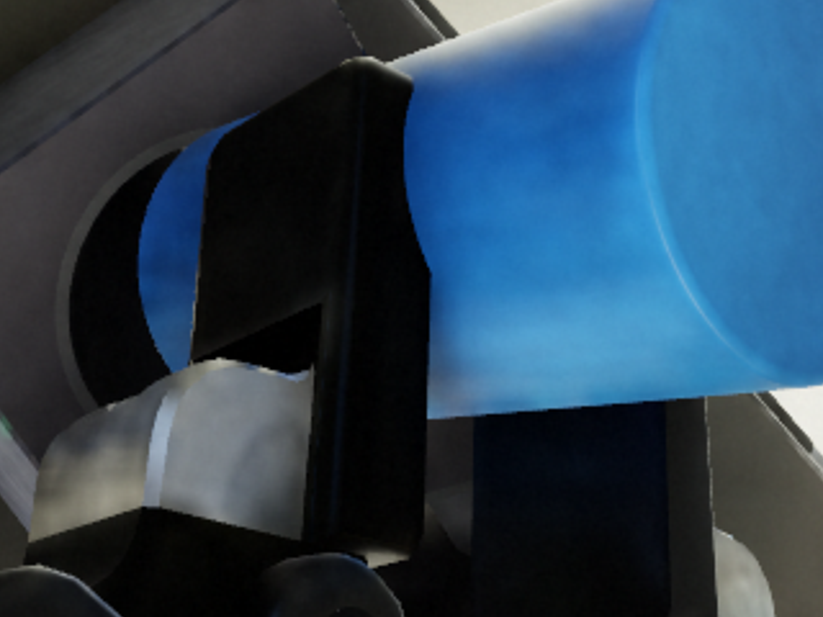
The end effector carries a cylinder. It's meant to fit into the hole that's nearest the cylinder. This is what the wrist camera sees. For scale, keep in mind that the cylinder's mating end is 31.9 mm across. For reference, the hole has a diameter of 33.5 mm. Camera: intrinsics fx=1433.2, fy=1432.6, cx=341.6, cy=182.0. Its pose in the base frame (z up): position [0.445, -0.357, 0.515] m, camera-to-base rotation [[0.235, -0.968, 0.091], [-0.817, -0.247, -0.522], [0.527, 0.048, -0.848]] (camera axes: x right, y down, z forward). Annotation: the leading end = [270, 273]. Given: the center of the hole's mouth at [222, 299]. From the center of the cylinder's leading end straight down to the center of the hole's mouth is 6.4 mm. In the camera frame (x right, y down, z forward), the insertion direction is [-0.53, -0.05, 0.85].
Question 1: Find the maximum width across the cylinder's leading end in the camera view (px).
310 px

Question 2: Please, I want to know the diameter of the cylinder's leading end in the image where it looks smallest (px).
252 px

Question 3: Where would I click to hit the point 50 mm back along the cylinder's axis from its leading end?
[670, 192]

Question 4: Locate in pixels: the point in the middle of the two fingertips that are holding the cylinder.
[449, 181]

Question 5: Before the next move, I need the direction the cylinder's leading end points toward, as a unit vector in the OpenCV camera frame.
[-0.63, 0.17, 0.76]

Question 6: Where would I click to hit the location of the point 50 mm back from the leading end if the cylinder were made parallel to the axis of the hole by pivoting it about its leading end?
[614, 345]

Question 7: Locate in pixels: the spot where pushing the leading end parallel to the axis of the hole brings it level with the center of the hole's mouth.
[240, 267]

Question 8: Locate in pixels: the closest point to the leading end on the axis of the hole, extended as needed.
[251, 307]

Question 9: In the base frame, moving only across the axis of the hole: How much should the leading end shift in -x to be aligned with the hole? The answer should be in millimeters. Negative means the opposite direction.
4

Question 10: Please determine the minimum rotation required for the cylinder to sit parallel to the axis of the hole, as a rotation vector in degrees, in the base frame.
[-4, -14, 0]

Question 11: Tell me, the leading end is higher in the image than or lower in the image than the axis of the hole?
Higher

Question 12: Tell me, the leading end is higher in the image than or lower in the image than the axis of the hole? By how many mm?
Higher, 4 mm

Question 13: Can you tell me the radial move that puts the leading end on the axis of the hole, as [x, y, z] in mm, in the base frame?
[-3.7, 1.1, 0.0]

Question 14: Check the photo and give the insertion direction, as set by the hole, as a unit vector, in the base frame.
[0.00, 0.00, -1.00]

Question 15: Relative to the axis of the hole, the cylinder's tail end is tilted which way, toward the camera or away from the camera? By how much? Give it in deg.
Away, 4 deg

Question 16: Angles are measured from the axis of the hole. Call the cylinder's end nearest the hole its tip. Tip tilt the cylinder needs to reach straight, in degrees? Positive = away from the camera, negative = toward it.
+4°

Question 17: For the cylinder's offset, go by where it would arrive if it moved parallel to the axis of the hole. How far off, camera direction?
1 mm too far from the camera.
